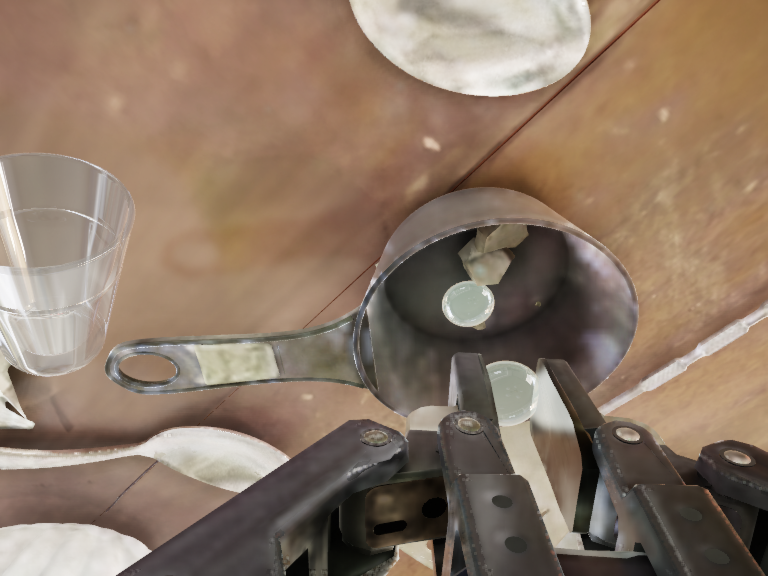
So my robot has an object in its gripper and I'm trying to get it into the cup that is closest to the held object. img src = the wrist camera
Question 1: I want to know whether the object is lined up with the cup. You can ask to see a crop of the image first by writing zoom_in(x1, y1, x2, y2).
zoom_in(180, 0, 650, 470)
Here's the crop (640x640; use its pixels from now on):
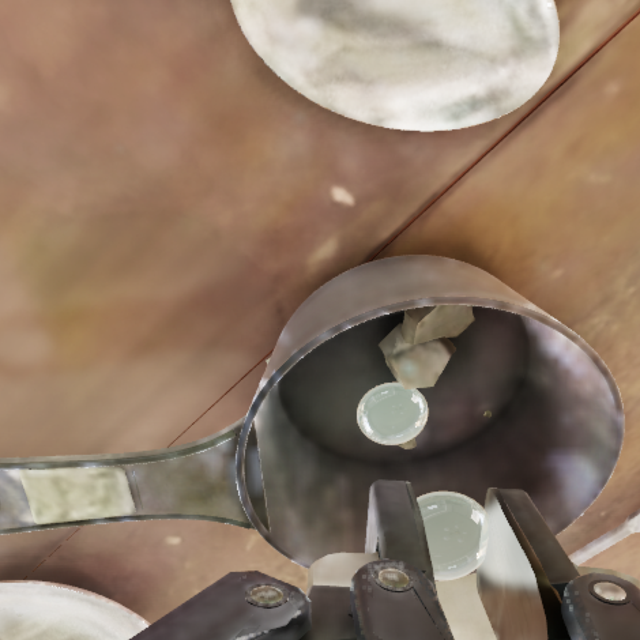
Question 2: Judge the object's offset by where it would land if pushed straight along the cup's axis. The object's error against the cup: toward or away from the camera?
Toward
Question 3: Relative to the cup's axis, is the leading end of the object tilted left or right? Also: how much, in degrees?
1° right
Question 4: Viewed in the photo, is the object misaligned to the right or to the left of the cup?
Left
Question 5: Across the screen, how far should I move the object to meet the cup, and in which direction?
1.3 mm to the right
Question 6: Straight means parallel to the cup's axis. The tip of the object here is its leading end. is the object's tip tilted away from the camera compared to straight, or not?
yes
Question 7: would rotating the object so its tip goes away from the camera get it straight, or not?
no
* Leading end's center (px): (440, 526)
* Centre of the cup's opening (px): (430, 462)
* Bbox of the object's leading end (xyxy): [393, 486, 486, 563]
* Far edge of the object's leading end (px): (449, 562)
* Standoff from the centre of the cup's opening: 30.8 mm
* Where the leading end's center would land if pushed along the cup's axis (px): (415, 429)
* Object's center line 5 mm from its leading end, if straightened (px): (444, 544)
